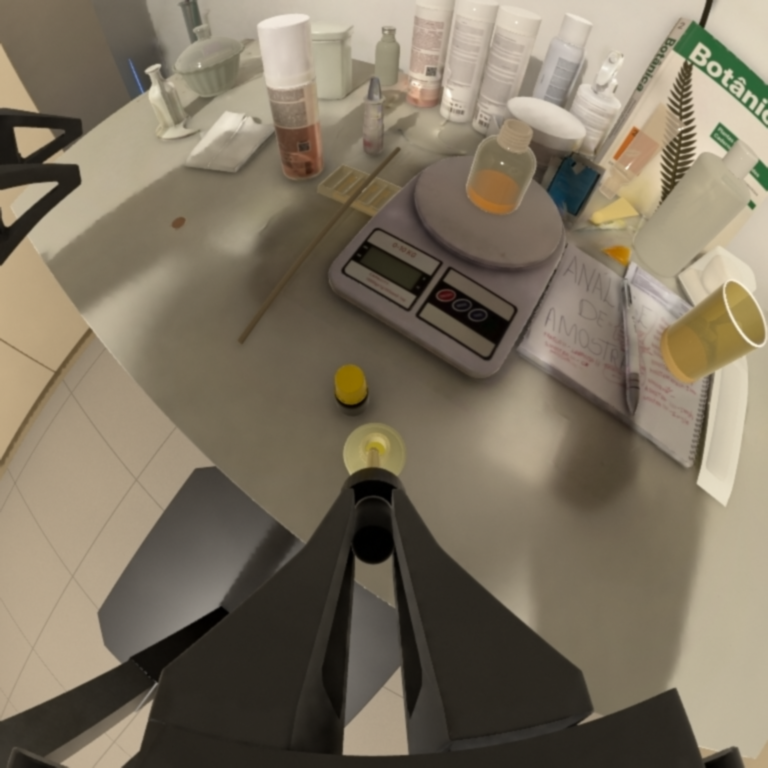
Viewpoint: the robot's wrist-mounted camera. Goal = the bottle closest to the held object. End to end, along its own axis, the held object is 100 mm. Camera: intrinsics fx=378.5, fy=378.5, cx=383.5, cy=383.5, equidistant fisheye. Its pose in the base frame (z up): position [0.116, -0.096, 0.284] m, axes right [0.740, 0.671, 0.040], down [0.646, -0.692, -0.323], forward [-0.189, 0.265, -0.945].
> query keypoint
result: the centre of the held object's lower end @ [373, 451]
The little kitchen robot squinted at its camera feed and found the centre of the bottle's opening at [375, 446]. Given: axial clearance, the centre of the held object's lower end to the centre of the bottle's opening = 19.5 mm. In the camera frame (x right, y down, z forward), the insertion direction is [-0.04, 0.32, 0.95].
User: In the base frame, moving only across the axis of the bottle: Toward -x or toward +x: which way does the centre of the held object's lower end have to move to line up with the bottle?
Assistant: -x

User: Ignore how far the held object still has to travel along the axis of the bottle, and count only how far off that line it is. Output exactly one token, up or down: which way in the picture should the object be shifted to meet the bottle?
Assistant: up

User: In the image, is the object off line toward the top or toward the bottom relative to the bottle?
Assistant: Toward the bottom
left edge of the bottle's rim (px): [365, 446]
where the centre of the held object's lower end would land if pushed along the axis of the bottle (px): [372, 456]

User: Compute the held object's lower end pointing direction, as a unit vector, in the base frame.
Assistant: [-0.27, 0.31, -0.91]
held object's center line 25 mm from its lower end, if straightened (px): [374, 442]
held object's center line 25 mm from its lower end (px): [373, 466]

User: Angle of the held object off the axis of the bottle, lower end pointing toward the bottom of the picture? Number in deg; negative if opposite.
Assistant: -24

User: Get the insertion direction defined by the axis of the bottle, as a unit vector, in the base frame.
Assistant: [0.00, 0.00, -1.00]

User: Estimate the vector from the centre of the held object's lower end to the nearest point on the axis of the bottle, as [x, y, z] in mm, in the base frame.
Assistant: [-2.6, 5.3, 0.0]
